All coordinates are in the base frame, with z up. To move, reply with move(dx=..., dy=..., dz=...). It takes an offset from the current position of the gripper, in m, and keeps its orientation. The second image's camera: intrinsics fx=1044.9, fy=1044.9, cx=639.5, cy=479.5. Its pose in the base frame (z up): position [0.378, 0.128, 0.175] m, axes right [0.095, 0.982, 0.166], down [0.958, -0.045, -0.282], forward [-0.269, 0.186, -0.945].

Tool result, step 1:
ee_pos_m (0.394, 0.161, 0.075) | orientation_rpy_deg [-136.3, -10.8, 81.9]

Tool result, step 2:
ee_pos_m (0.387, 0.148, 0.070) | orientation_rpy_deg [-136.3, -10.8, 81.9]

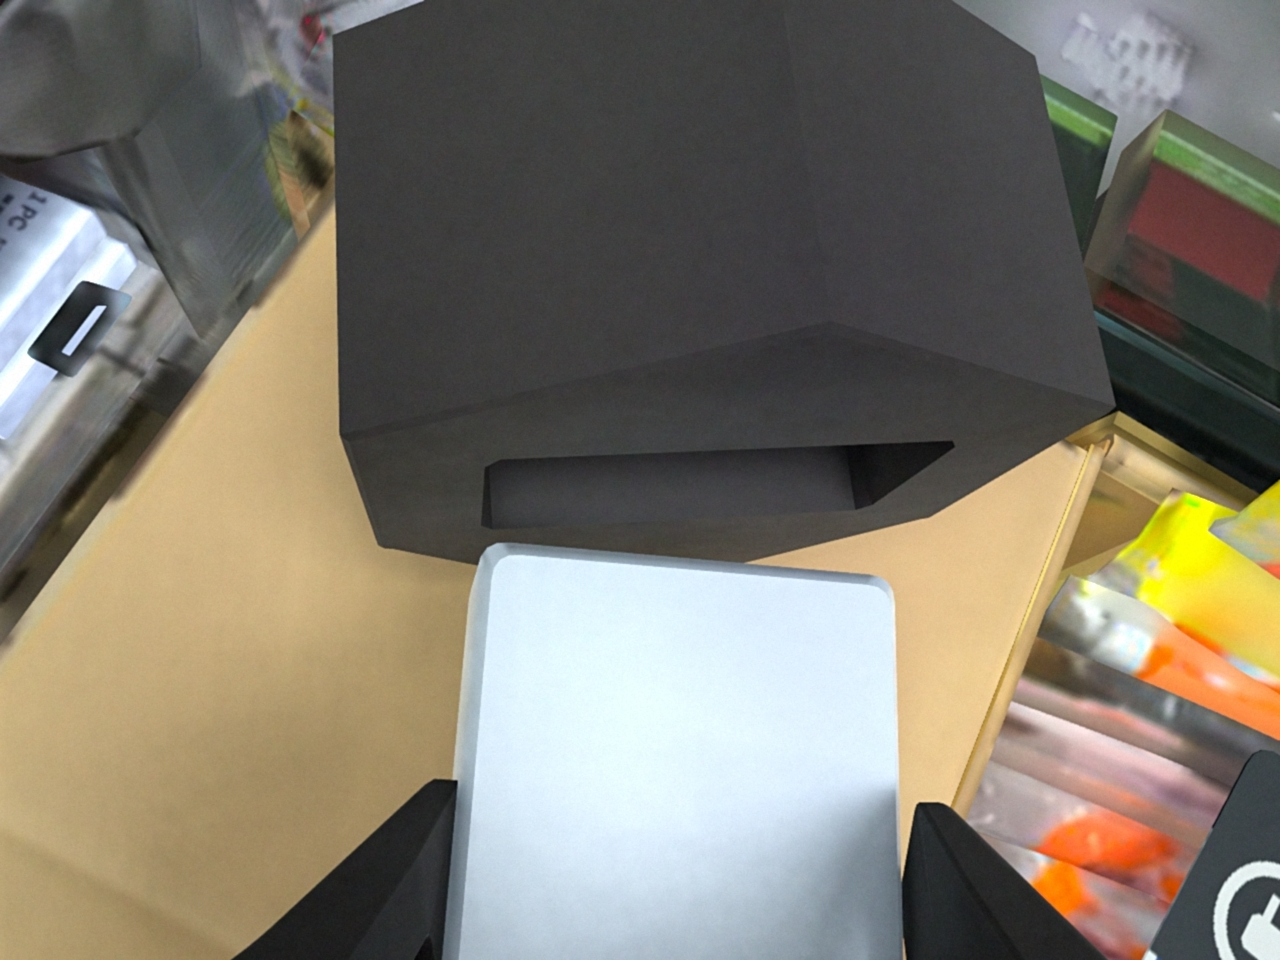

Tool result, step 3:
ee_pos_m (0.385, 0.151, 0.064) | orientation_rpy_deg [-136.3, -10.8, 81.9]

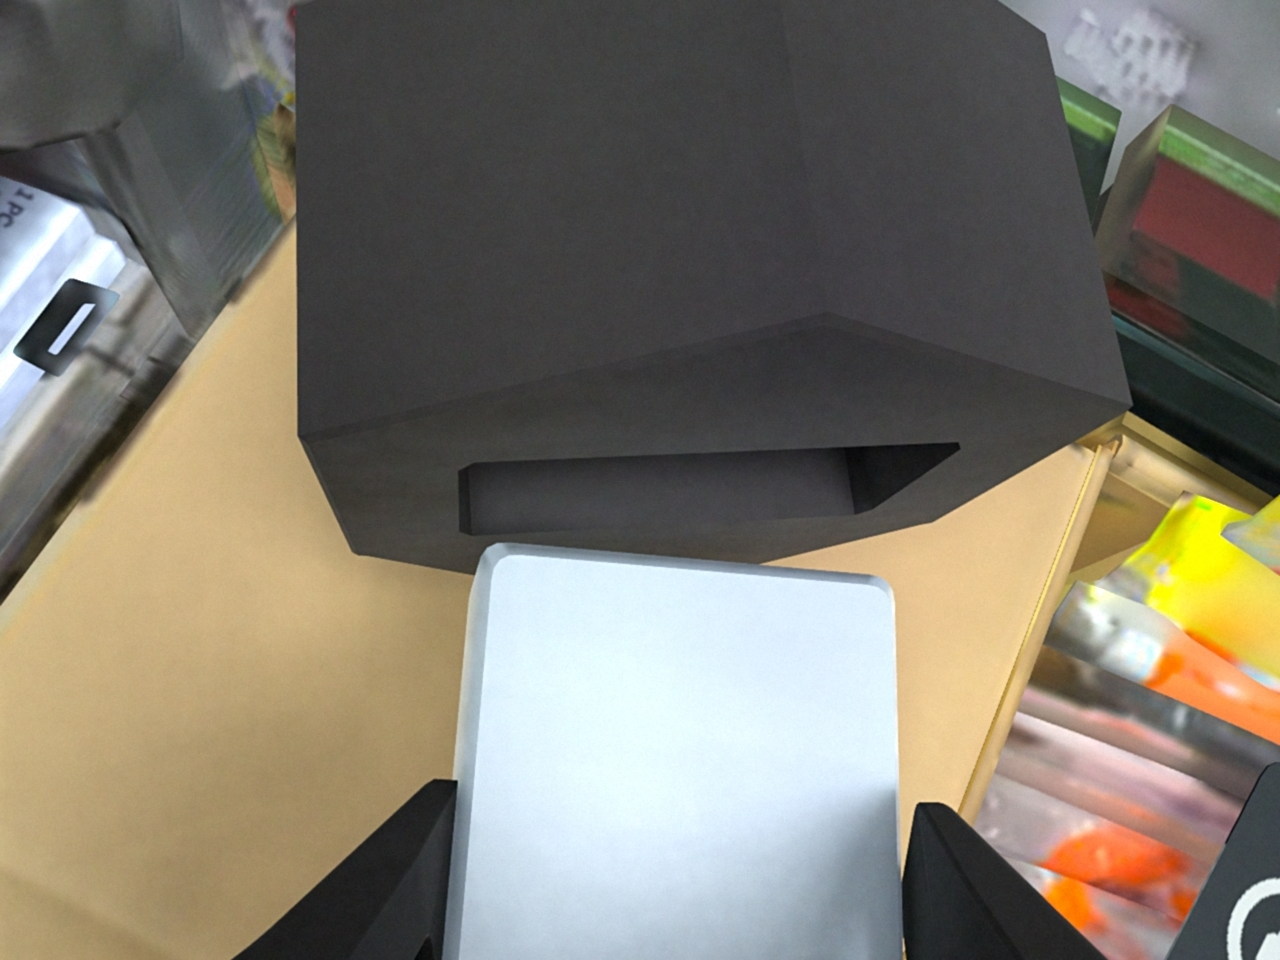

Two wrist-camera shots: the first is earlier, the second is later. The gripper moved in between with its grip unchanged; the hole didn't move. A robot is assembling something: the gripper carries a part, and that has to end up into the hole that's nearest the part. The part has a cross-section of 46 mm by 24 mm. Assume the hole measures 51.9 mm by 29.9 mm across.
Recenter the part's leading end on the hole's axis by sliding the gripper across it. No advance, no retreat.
move(dx=0.000, dy=0.001, dz=0.009)

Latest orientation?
[-136.3, -10.8, 81.9]

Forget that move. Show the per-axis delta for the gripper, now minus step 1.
(-0.009, -0.010, -0.011)
